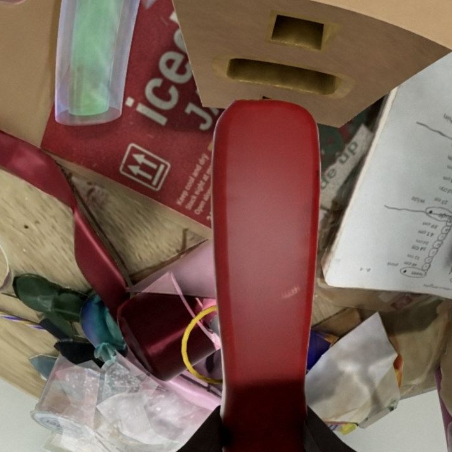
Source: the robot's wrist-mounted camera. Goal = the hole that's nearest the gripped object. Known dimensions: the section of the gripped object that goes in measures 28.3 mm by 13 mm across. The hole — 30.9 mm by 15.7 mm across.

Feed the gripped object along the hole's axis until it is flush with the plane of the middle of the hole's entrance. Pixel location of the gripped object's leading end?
(270, 76)
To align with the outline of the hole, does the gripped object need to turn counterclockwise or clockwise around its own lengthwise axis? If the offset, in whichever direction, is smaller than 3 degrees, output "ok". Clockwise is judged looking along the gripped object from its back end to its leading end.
counterclockwise
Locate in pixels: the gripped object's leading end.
(265, 103)
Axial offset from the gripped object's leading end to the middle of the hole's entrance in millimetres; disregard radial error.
9 mm
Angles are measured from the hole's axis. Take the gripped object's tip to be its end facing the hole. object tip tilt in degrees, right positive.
-7
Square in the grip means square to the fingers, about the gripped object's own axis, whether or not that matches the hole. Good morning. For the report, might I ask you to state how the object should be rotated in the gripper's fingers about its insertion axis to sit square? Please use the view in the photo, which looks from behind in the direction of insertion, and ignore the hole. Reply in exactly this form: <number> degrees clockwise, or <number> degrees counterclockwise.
11 degrees counterclockwise
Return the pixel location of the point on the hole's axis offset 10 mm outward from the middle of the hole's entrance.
(278, 108)
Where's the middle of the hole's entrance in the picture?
(283, 76)
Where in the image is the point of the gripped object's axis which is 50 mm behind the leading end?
(264, 283)
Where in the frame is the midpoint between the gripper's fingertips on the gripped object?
(262, 417)
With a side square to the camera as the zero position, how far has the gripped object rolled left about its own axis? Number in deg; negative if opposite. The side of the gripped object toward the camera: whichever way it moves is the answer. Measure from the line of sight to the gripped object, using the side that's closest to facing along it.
-12
